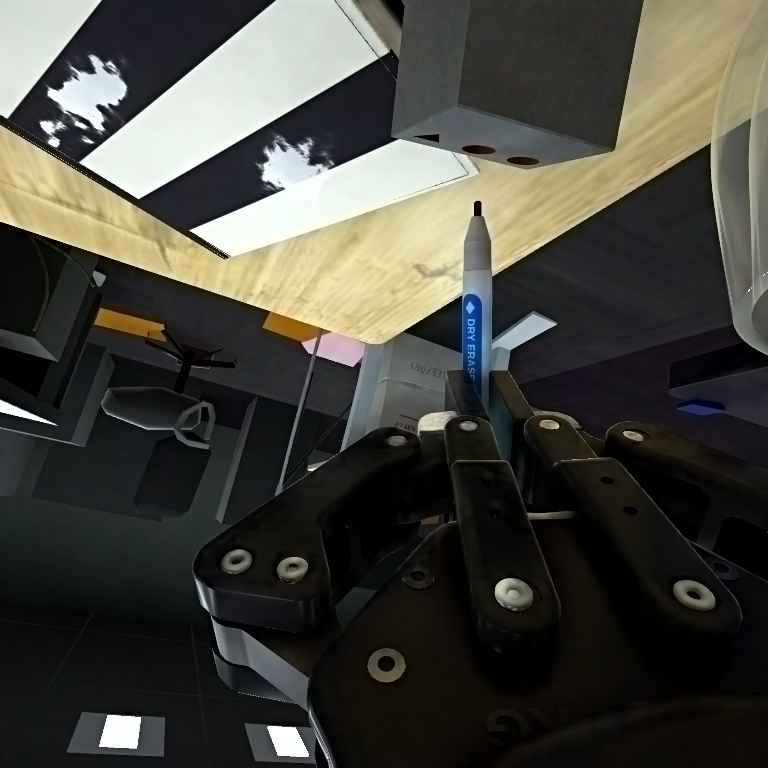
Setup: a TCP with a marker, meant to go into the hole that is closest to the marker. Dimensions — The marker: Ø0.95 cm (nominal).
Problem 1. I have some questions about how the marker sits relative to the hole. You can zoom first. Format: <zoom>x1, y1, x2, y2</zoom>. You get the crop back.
<zoom>400, 90, 650, 340</zoom>
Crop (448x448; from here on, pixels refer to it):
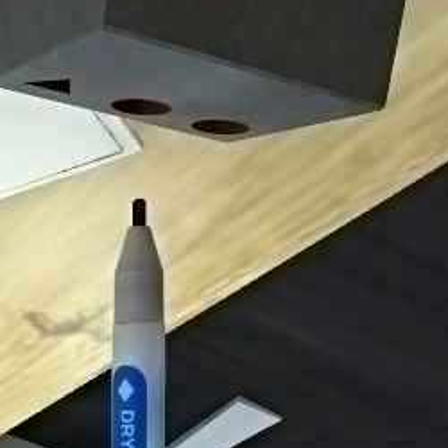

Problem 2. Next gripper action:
Swing the marker's tail end 8 degrees left and 4 degrees away from the camera, pivoting on its leading end. Move the marker 2 mm left and 2 mm away from the camera. Then push it straight in.

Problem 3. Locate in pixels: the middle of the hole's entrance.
(141, 107)

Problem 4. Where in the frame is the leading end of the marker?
(139, 198)

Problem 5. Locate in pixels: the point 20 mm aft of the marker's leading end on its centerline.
(139, 313)

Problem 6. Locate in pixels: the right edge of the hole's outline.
(171, 109)

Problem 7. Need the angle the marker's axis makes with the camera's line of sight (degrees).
77

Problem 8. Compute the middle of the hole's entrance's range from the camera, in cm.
17.9 cm

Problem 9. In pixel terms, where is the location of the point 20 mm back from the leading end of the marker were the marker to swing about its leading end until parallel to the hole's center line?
(123, 313)

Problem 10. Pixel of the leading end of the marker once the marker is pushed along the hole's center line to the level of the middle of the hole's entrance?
(152, 104)

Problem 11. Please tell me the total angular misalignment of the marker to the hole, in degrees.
9
